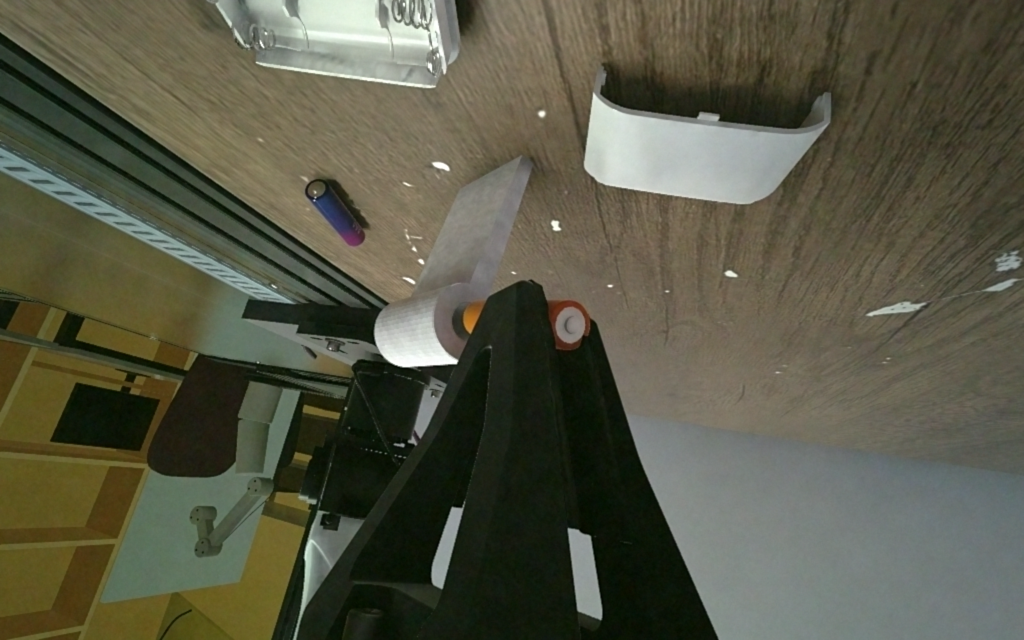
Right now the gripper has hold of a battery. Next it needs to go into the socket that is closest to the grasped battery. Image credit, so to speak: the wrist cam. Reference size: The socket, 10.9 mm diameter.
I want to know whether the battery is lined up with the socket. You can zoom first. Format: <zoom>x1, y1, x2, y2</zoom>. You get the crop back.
<zoom>420, 260, 520, 360</zoom>
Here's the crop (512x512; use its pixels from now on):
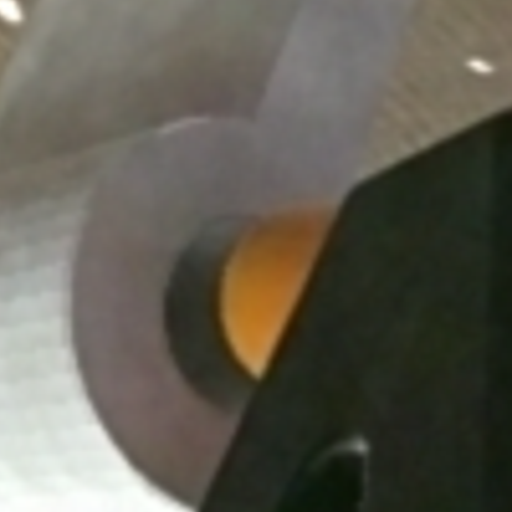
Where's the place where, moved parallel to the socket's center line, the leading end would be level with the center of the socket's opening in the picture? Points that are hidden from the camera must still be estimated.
(250, 308)
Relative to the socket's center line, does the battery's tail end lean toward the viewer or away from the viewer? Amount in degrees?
Toward, 11 degrees
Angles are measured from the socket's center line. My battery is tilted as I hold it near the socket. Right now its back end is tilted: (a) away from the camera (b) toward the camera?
b
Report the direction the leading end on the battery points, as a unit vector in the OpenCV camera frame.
[-0.48, -0.03, 0.88]
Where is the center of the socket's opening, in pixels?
(247, 318)
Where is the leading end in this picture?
(303, 298)
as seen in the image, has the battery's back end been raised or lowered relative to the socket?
it's been lowered.
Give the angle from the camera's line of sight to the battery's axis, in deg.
25 degrees
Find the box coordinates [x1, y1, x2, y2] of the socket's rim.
[163, 221, 326, 416]
